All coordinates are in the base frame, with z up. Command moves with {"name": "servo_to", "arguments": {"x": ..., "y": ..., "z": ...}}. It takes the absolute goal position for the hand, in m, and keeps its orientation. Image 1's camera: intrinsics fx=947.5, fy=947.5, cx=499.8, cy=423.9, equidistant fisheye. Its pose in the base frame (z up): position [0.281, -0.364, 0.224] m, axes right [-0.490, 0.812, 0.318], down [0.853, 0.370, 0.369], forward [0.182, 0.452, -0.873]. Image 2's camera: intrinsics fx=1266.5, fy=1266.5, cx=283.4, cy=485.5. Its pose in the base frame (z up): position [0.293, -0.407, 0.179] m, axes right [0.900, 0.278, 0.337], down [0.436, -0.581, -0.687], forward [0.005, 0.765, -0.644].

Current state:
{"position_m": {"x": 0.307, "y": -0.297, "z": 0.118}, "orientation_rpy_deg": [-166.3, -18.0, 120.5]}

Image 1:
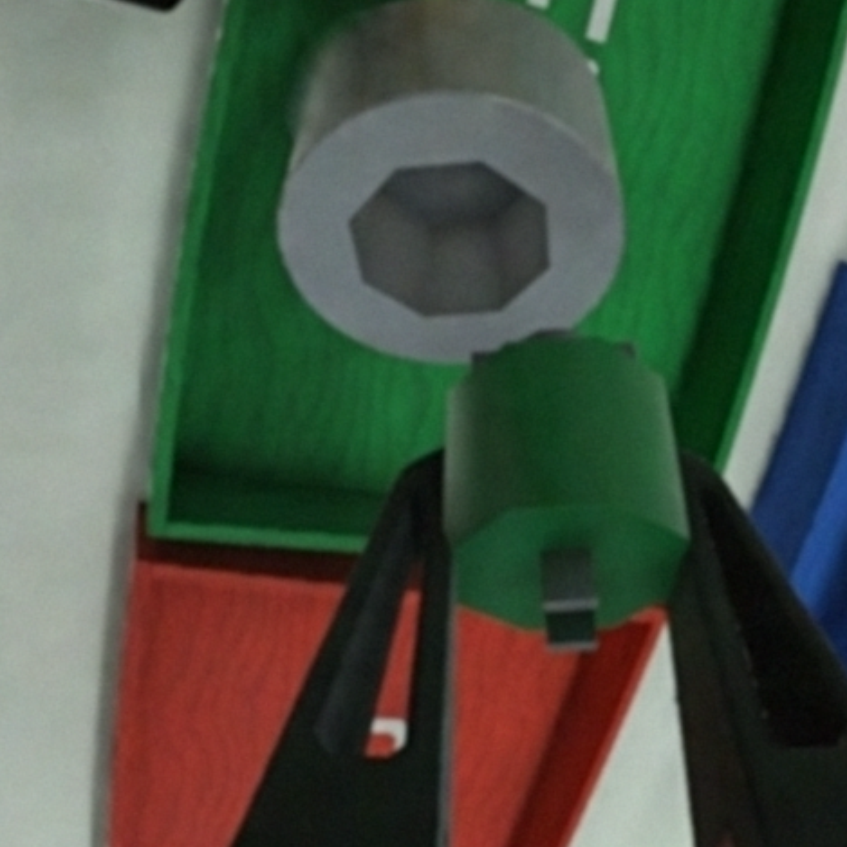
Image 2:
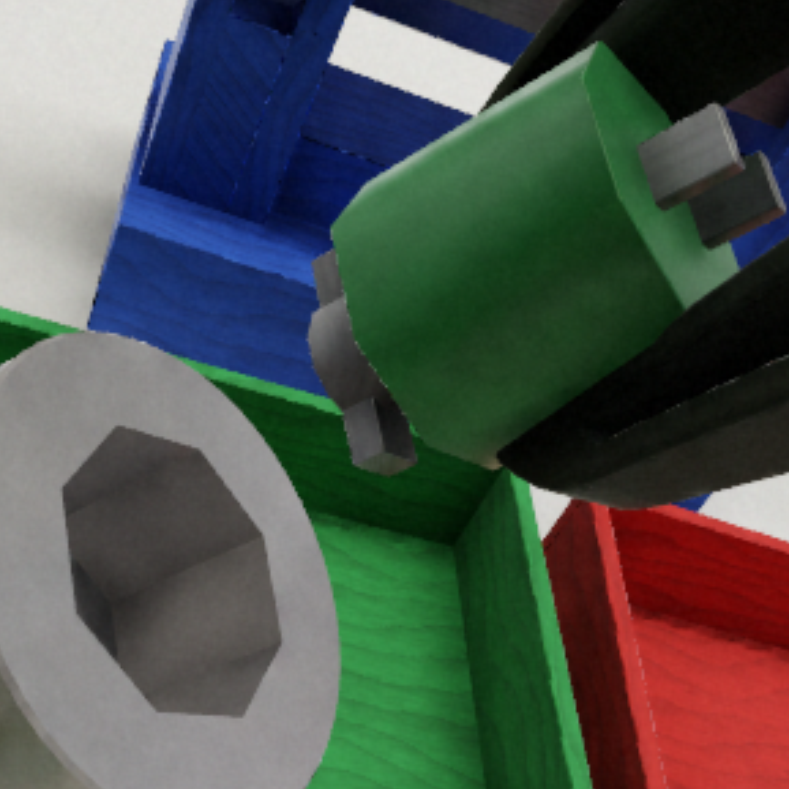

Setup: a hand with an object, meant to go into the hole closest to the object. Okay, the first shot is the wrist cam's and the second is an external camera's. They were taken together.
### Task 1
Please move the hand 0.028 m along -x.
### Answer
{"name": "servo_to", "arguments": {"x": 0.279, "y": -0.297, "z": 0.118}}
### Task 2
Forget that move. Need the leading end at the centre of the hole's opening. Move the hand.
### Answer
{"name": "servo_to", "arguments": {"x": 0.301, "y": -0.311, "z": 0.096}}
